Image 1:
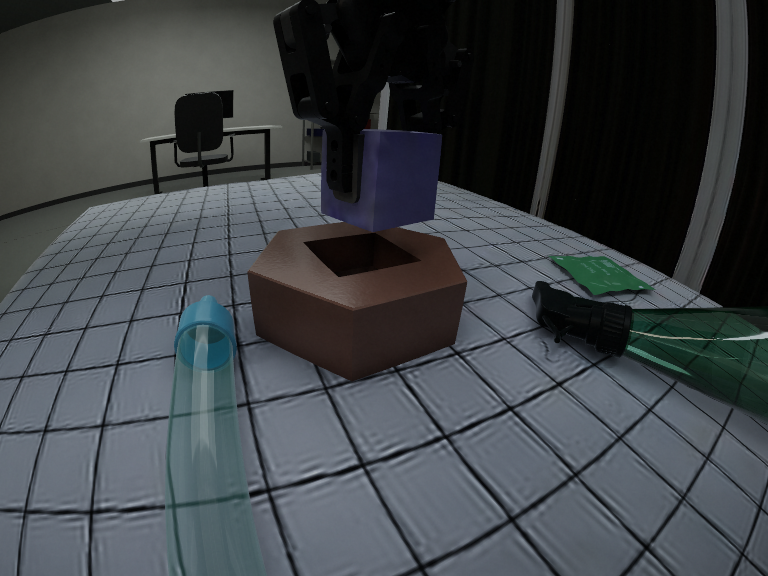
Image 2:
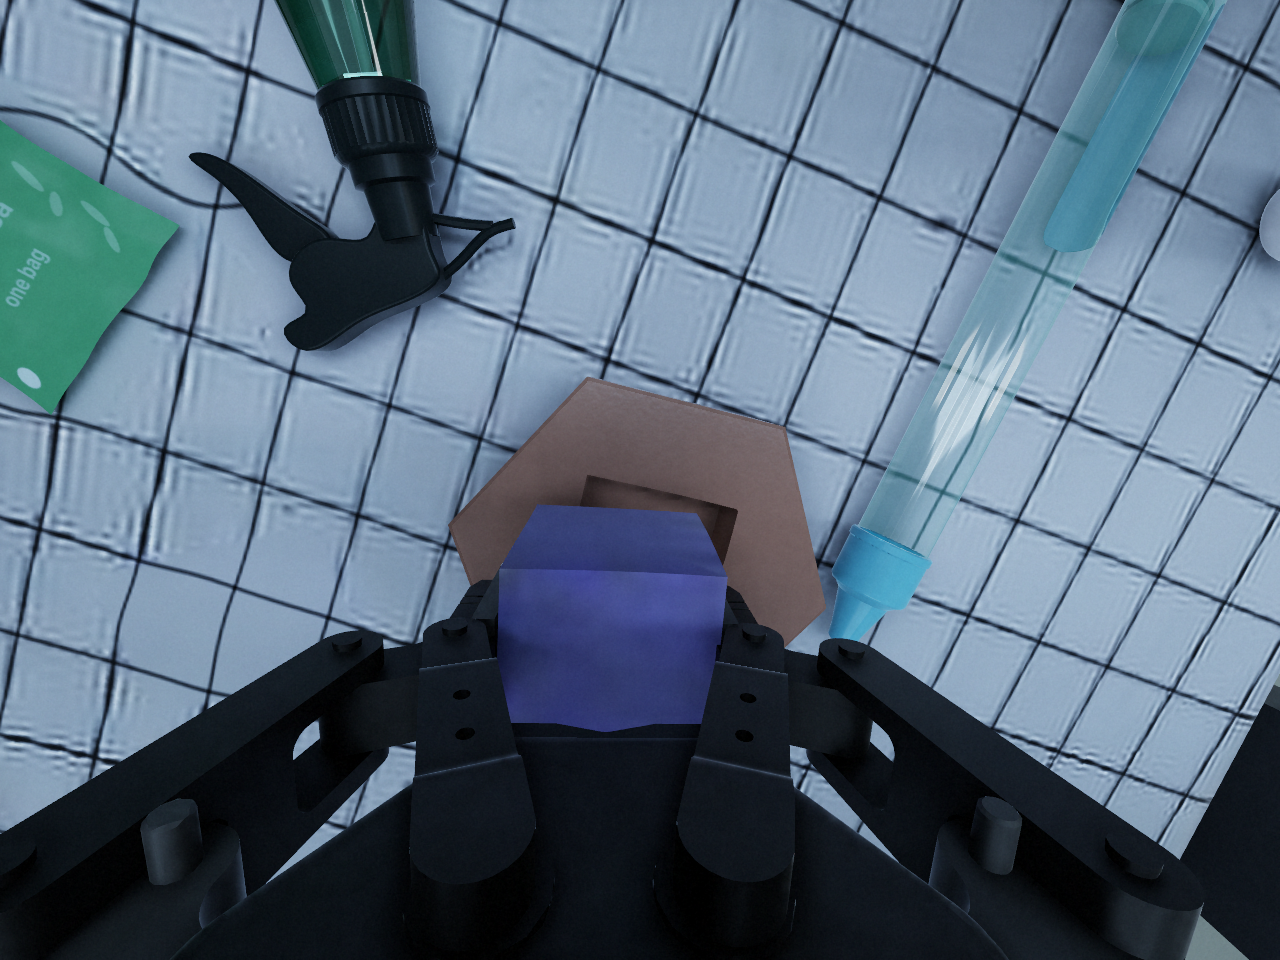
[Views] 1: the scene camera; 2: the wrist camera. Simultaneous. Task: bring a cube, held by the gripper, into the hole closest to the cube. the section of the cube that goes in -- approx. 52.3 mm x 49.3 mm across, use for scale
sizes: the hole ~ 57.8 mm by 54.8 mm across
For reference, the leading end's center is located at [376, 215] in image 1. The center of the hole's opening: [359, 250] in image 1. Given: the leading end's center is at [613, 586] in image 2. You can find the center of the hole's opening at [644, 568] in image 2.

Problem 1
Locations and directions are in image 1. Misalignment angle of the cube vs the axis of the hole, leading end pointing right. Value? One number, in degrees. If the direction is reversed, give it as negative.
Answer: 1
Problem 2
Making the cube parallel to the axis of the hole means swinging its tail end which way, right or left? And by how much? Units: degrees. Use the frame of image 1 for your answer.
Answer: Right, 1 degree
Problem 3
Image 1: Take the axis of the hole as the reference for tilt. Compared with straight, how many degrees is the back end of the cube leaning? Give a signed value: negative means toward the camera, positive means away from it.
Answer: +2°
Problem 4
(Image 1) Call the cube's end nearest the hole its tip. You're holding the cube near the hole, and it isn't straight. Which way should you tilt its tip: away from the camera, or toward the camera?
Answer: away
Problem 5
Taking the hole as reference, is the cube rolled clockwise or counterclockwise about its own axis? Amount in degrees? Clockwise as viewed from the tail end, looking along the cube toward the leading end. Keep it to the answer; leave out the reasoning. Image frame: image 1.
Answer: Counterclockwise, 10 degrees
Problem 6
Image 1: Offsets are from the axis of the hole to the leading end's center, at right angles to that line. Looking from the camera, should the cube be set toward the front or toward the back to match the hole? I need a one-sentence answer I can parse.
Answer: It should be set toward the front.
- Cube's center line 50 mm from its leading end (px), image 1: [379, 134]
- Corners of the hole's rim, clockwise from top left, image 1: [302, 242], [374, 231], [422, 261], [338, 277]
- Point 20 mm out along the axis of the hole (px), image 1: [360, 220]
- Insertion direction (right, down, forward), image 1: [-0.06, 0.88, 0.46]
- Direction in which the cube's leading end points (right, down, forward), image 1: [-0.04, 0.90, 0.44]
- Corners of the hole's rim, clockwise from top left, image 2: [587, 473], [739, 509], [696, 656], [551, 626]
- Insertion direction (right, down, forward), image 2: [-0.06, -0.19, 0.98]
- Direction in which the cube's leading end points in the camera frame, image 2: [-0.06, -0.22, 0.97]
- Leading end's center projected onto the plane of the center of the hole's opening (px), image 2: [612, 563]
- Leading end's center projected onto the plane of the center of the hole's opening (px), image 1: [374, 247]
